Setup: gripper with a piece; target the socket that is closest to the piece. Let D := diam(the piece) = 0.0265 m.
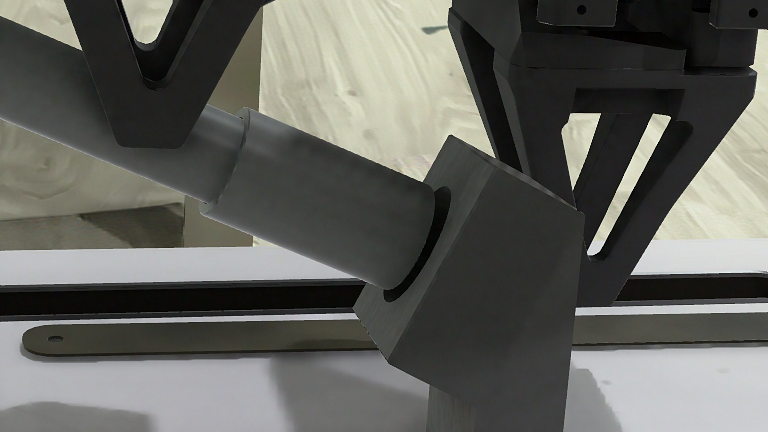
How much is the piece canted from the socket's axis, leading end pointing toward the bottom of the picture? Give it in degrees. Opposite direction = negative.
-5
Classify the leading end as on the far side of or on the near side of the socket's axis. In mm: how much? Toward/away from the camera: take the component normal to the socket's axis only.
0.2 mm to the far side
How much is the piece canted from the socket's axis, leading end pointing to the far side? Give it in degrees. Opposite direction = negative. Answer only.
4
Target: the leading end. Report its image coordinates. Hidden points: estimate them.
(407, 237)
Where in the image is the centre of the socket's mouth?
(416, 244)
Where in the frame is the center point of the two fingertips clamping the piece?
(145, 128)
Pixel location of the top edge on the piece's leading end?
(430, 185)
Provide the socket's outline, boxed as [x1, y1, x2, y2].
[383, 186, 450, 302]
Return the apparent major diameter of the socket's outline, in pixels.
131
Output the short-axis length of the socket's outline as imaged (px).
34
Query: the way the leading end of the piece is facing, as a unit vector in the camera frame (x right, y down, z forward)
[0.88, 0.37, 0.31]
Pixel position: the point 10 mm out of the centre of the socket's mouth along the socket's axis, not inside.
(380, 224)
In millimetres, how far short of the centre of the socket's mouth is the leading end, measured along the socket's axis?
2.6 mm
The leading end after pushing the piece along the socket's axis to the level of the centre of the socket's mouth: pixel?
(417, 242)
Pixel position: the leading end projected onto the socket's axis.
(407, 239)
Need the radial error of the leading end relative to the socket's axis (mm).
0.4
